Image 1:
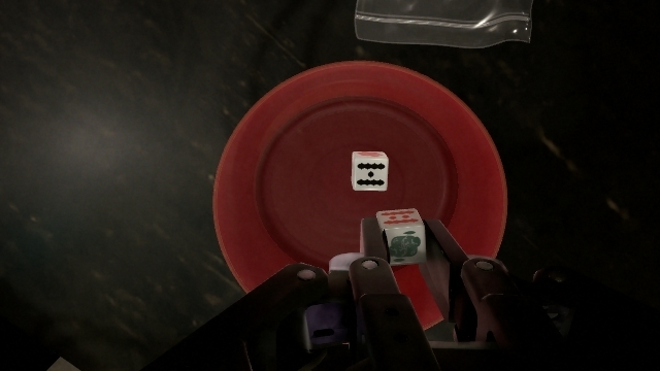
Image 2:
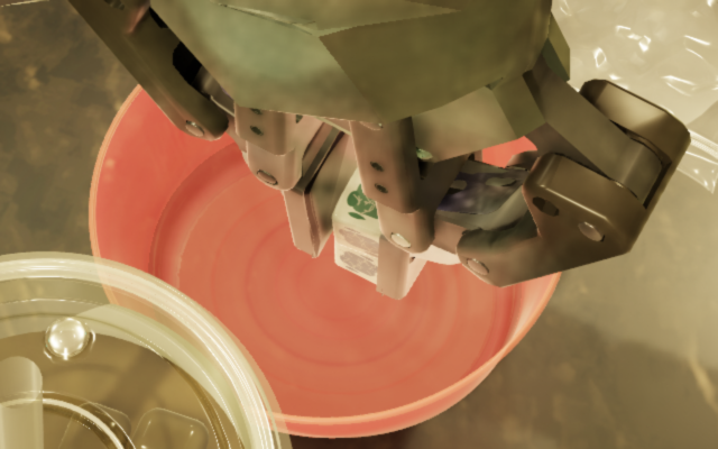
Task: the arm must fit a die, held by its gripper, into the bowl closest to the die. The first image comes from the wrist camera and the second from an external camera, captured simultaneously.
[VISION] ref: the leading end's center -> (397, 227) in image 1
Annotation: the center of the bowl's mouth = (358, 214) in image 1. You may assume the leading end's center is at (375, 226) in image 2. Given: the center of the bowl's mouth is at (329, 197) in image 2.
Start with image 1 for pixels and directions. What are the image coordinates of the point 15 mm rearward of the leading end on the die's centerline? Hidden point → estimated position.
(403, 244)
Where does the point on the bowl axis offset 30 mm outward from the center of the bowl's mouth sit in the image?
(363, 240)
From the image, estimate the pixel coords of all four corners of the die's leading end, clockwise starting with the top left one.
(375, 210), (416, 206), (418, 244), (378, 248)
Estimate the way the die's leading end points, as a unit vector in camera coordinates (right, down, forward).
[-0.01, -0.32, 0.95]
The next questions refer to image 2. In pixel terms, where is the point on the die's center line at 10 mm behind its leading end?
(374, 209)
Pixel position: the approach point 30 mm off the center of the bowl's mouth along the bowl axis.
(326, 132)
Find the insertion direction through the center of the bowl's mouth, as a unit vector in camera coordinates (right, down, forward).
[0.01, 0.49, 0.87]
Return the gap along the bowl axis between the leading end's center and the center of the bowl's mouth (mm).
4.5 mm
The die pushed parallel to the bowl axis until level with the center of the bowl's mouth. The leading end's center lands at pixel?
(375, 236)
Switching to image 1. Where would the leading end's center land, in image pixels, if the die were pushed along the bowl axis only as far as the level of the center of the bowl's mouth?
(395, 224)
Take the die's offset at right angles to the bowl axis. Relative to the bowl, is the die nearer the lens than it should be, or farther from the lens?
Farther
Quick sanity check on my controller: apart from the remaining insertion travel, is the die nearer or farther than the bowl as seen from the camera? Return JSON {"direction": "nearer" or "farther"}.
{"direction": "farther"}
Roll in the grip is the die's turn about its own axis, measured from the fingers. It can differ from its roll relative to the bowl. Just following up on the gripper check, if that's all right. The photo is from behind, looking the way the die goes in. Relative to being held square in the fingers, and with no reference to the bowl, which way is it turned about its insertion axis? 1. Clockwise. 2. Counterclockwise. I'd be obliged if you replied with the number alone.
2
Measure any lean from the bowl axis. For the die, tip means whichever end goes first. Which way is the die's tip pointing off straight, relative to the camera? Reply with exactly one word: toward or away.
toward
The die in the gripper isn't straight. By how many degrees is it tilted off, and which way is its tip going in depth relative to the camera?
5°, tip toward the camera
